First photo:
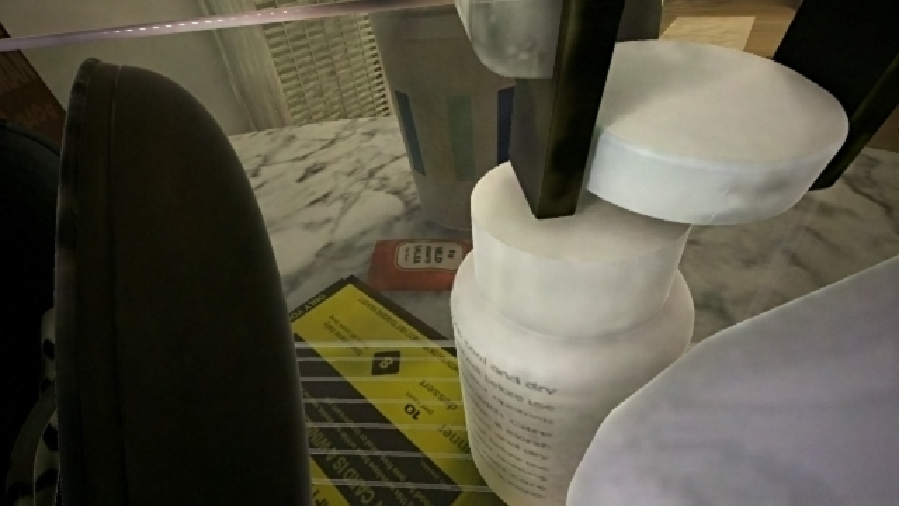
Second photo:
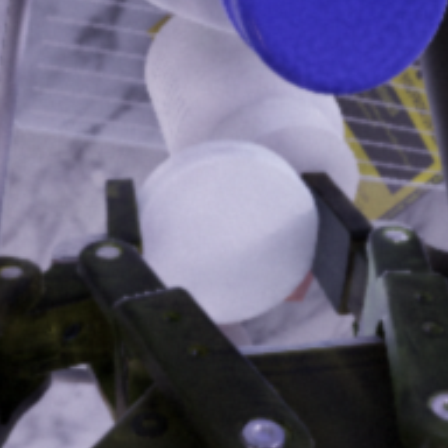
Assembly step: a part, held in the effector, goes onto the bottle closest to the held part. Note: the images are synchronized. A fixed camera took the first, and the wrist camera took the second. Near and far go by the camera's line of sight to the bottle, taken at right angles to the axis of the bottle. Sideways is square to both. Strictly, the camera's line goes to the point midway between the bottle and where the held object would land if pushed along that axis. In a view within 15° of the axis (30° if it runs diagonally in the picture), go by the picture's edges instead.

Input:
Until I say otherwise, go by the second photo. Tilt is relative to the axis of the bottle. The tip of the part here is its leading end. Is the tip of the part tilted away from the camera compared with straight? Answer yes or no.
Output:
yes

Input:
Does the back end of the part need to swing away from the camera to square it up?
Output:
Yes

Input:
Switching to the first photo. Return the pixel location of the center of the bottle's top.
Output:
(575, 194)

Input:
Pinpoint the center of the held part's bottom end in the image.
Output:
(667, 145)

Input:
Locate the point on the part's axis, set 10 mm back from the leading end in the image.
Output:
(687, 96)

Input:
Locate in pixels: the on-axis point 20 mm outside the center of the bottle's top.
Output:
(586, 88)

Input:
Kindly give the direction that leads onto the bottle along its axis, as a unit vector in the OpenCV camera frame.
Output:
[0.10, 0.78, 0.61]

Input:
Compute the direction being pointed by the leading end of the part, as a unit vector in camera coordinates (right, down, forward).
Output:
[0.02, 0.69, 0.73]

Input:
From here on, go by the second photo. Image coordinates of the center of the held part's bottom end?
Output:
(220, 225)

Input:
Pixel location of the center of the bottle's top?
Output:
(288, 194)

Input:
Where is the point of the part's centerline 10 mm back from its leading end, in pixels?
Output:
(227, 243)

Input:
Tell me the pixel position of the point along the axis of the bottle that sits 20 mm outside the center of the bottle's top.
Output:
(314, 239)

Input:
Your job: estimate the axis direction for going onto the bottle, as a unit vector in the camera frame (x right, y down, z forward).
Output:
[-0.08, -0.50, 0.86]

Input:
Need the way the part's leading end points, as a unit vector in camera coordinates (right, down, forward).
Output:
[-0.02, -0.36, 0.93]

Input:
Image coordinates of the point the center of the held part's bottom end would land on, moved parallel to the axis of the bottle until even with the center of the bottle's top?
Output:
(215, 214)

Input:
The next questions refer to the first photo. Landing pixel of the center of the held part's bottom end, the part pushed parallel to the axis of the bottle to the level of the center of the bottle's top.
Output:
(662, 168)
